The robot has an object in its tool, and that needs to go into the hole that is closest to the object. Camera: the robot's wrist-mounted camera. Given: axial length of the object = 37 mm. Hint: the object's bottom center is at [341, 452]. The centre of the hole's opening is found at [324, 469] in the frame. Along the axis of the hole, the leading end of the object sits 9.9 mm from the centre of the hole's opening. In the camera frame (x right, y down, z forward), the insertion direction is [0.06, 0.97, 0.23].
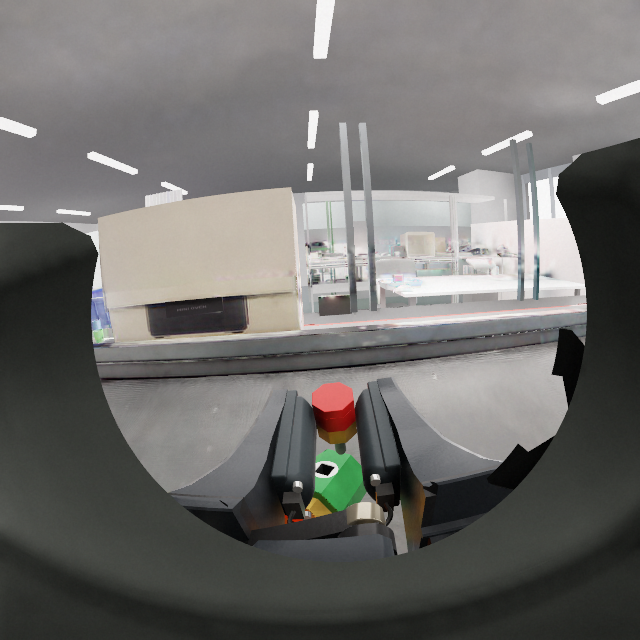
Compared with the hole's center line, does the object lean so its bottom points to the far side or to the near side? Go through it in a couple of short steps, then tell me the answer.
If it were straight, the object would be seen about 53° from end-on
It's seen about 36° from end-on
Its top leans 53 - 36 = 17° to the near side, so its bottom points to the far side
Final answer: far side

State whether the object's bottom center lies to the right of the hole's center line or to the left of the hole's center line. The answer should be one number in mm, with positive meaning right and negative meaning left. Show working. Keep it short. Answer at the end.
Bottom at [341, 452], hole at [324, 469]
Gap along the axis ≈ 9.9 mm
Pushed straight in, it lands at [341, 468]
Its miss has a component of 17.2 px right
Scale that way ≈ 2.1 px/mm
Offset = 17.2 / 2.1 = 8.2 mm
Final answer: 8.2

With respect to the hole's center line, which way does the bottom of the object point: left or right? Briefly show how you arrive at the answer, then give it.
Bottom at [341, 452]
30 mm back along its center line: [334, 408]
If it were straight, that would be at [338, 395]
The difference has a component of 5.8 px left
At about 2.43 px/mm, that's 5.8 / 2.43 = 2.4 mm
Its top leans asin(2.4 / 30) = 5° that way, so its bottom points right
Final answer: right
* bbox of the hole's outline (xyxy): [315, 463, 334, 475]
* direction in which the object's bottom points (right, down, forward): [0.14, 0.86, 0.50]
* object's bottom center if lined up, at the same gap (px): [323, 453]
